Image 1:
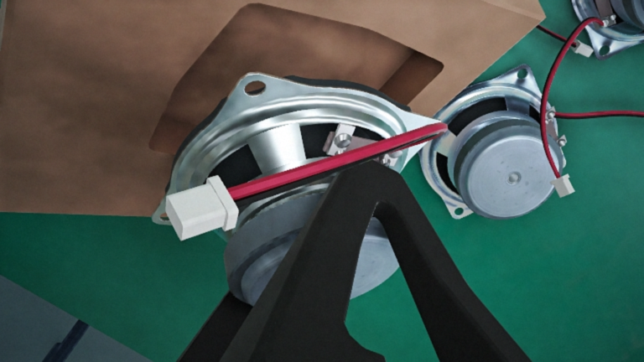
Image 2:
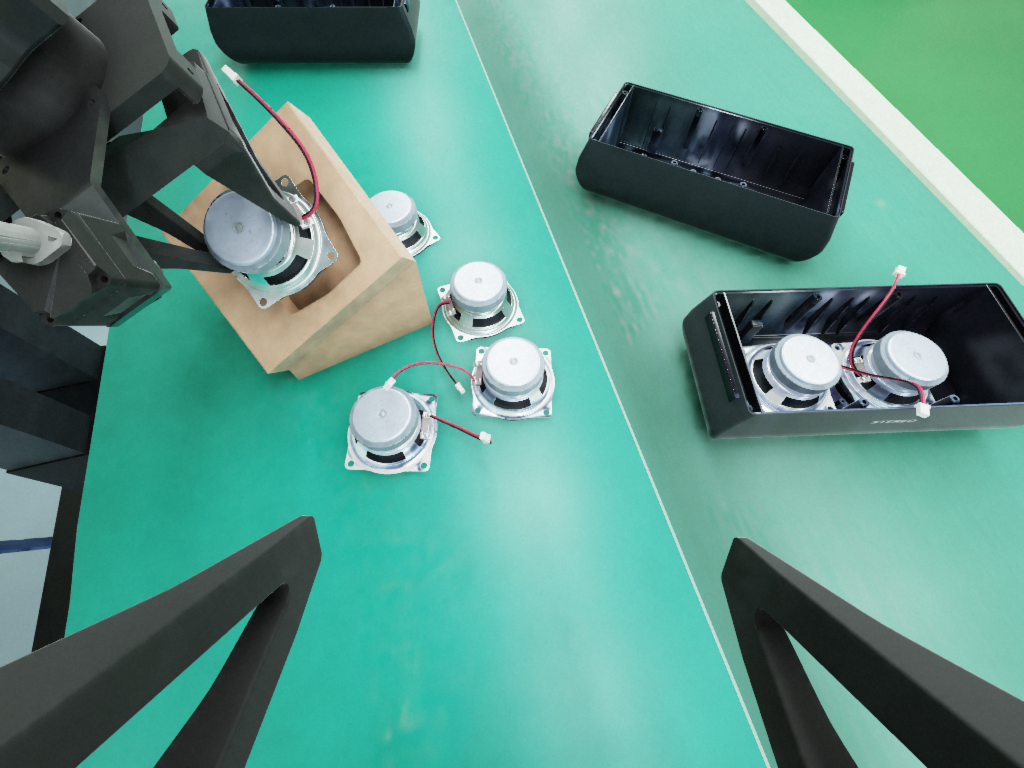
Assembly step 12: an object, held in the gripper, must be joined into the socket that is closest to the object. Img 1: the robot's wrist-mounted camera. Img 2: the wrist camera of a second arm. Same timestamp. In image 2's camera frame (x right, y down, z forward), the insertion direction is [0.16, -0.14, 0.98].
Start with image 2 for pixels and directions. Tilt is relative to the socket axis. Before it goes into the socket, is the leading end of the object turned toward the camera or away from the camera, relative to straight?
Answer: away
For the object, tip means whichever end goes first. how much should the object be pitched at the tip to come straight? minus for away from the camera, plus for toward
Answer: +4°
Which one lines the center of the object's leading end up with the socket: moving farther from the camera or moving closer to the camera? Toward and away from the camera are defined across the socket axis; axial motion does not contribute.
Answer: Closer
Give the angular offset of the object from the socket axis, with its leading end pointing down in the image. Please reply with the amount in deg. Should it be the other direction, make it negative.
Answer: +6
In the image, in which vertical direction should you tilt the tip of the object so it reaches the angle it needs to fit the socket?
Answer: Up
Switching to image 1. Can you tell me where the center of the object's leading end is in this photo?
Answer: (293, 164)
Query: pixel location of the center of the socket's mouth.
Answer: (293, 108)
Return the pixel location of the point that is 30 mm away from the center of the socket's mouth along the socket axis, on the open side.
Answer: (313, 200)
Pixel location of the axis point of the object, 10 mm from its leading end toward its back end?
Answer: (301, 193)
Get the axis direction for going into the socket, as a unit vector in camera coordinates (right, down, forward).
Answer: [-0.20, -0.88, 0.43]
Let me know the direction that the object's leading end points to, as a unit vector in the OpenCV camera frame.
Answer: [-0.25, -0.82, 0.52]
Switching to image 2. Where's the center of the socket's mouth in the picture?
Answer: (299, 248)
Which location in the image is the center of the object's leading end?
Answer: (277, 244)
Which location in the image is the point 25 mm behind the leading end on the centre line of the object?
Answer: (251, 233)
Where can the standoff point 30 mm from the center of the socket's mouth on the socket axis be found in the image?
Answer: (268, 240)
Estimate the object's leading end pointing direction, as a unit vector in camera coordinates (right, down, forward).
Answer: [0.07, -0.06, 1.00]
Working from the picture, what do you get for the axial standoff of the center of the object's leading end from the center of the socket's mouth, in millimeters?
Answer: 17.4
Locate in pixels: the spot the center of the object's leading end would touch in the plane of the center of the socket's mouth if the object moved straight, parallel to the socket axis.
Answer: (294, 248)
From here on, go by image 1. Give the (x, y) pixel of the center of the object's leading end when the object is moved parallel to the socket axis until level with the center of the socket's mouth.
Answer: (282, 112)
